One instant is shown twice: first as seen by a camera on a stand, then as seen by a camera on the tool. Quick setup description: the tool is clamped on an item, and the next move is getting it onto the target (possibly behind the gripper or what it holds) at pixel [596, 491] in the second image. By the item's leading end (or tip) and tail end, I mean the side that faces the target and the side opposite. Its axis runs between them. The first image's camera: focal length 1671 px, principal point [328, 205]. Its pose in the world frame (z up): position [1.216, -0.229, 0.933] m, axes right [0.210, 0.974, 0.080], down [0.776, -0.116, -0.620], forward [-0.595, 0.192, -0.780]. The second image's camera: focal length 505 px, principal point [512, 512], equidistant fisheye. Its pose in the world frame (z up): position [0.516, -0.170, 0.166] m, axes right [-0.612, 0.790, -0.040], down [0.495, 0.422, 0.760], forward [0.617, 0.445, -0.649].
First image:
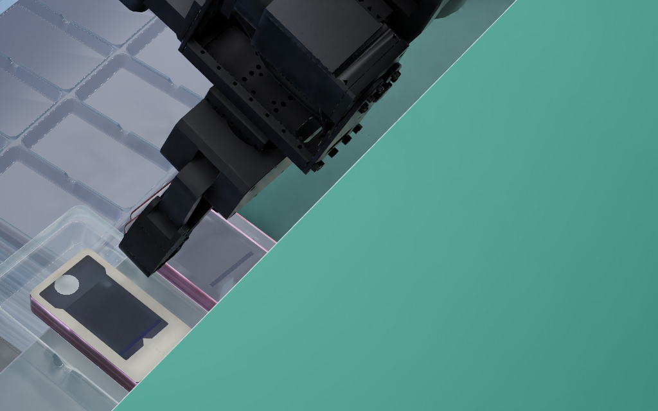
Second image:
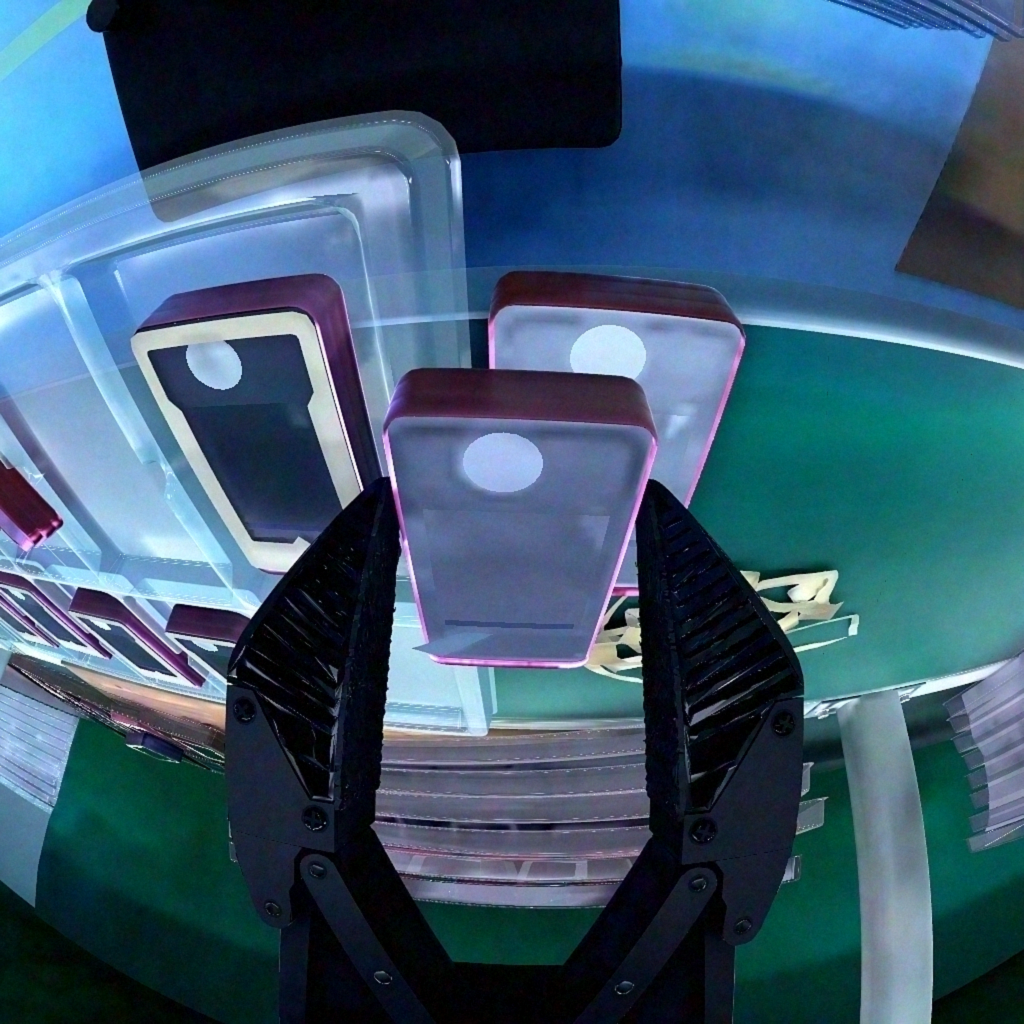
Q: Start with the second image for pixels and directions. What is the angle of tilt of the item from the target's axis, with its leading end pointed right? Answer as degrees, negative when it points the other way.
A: -1

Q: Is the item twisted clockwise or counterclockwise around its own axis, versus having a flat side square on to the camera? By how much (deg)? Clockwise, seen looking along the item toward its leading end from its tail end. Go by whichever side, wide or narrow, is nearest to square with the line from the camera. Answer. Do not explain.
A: Clockwise, 1 degree

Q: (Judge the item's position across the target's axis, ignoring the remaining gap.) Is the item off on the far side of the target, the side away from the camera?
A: Yes

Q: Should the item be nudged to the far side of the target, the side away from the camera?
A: No

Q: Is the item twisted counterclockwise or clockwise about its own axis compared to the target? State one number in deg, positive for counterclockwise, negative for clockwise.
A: 0

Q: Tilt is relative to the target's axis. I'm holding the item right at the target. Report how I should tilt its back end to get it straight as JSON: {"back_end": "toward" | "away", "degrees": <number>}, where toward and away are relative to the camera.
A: {"back_end": "away", "degrees": 2}

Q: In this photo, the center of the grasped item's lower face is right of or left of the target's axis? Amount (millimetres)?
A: Left, 21.9 mm

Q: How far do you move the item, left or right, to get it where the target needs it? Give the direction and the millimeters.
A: 21.9 mm right
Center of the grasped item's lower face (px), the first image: [209, 268]
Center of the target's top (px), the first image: [211, 236]
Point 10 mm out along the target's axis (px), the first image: [212, 227]
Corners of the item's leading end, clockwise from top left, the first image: [120, 244], [178, 200], [300, 291], [242, 340]
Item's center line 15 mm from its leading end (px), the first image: [209, 253]
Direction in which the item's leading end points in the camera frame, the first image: [-0.06, 0.65, 0.76]
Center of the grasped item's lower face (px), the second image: [513, 538]
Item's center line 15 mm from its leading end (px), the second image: [512, 583]
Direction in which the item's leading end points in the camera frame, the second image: [0.02, -0.74, 0.68]
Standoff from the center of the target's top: 2.5 mm
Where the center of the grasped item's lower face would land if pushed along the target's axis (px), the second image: [514, 531]
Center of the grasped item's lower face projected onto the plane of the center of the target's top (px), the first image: [209, 270]
